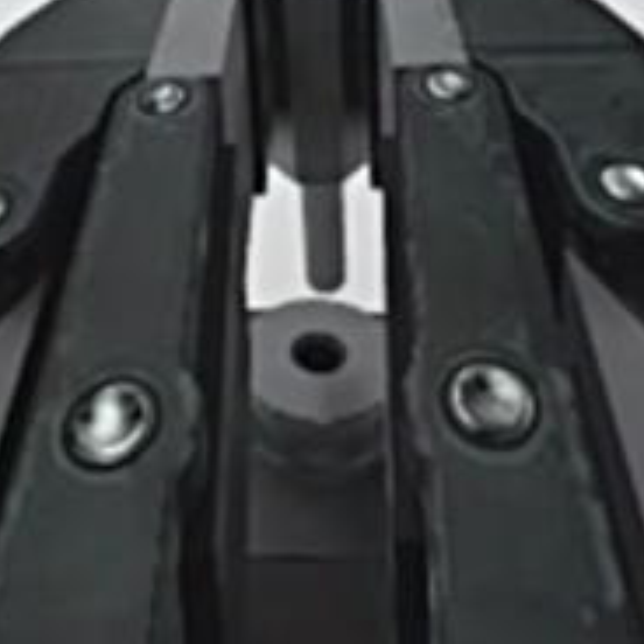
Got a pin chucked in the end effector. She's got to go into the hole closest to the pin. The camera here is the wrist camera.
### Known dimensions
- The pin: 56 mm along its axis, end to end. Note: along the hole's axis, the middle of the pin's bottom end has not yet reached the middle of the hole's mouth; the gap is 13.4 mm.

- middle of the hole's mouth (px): (318, 352)
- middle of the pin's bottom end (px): (326, 279)
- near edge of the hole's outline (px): (317, 371)
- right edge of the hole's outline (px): (344, 354)
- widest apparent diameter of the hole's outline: 50 px
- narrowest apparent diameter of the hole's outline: 37 px
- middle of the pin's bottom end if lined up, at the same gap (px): (323, 266)
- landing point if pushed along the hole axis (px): (321, 366)
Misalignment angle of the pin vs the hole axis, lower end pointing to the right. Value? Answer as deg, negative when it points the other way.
4
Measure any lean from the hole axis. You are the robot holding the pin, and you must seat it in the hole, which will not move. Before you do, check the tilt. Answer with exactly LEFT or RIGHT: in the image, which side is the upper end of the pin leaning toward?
LEFT
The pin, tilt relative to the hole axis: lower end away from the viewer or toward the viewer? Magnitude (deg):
away, 18 degrees
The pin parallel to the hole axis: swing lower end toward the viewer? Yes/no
yes
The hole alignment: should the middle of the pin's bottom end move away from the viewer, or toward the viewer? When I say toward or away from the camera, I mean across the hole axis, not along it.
away
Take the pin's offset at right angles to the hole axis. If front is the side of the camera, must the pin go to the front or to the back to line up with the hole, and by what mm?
To the back, 2.7 mm.
